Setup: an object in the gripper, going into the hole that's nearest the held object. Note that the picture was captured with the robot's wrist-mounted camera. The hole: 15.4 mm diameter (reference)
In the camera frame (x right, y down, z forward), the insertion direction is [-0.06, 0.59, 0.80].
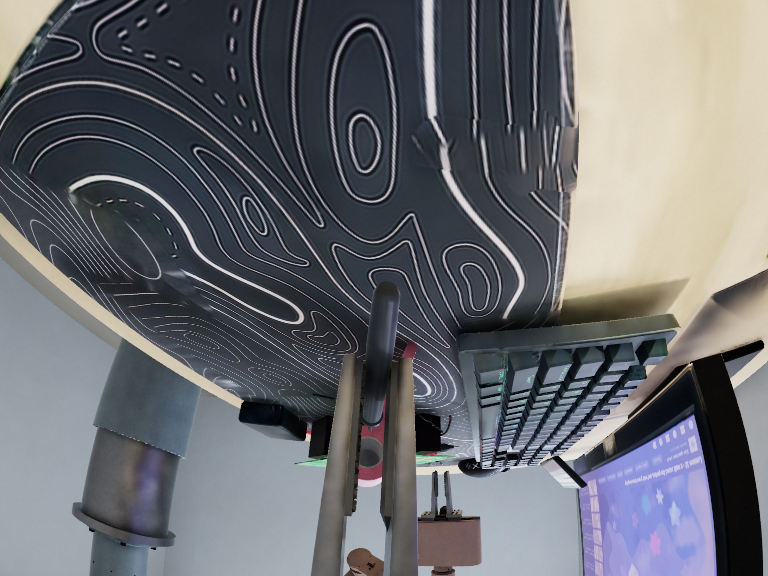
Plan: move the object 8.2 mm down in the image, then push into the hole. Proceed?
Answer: No. Tilt the object's back end 7° down in the image, pivoting on its leading end. Then make that move, and slide it straight in.
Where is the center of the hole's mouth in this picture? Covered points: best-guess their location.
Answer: (367, 452)
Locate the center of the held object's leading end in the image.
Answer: (370, 430)
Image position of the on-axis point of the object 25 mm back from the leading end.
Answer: (372, 411)
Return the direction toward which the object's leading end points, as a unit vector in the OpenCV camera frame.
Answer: [-0.07, 0.68, 0.73]
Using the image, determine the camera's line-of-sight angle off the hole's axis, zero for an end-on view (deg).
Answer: 9
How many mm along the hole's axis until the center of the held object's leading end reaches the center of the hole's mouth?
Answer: Hard to tell when looking along the axis: roughly 13 to 32 mm. A side view would settle it.
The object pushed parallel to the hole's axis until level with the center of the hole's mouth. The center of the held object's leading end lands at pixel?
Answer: (369, 437)
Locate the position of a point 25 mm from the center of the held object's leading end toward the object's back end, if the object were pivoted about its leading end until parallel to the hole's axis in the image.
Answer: (371, 417)
